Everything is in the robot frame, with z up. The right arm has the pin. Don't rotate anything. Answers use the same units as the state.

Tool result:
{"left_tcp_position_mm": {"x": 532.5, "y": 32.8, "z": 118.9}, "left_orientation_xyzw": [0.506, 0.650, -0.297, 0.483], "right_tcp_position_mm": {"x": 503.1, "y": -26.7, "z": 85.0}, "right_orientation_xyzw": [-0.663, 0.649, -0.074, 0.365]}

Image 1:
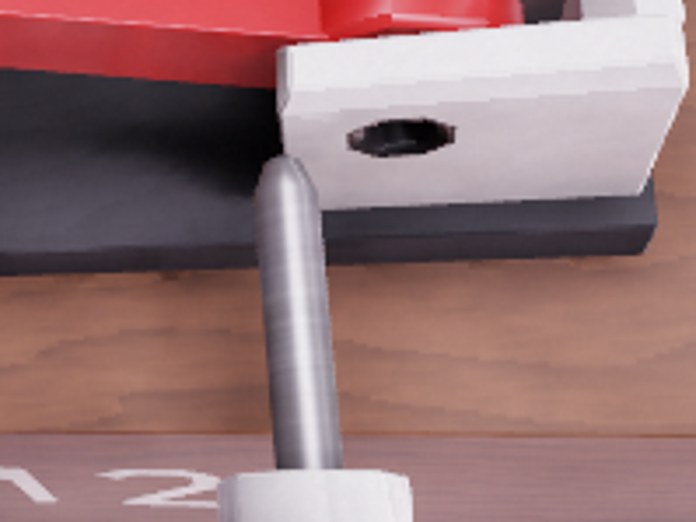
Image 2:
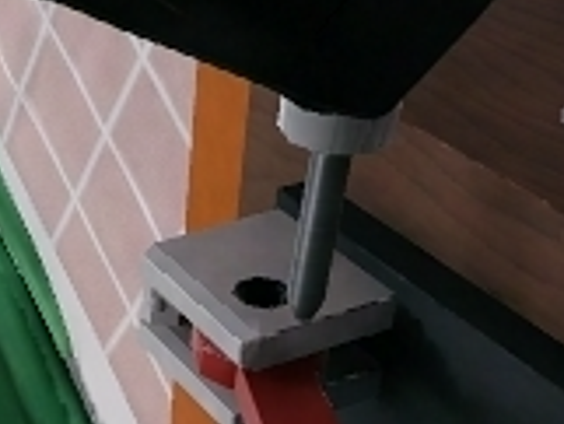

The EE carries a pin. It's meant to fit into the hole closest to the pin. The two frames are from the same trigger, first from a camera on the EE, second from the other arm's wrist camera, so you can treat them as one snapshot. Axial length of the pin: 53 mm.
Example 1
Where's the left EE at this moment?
{"x": 532.5, "y": 32.8, "z": 118.9}
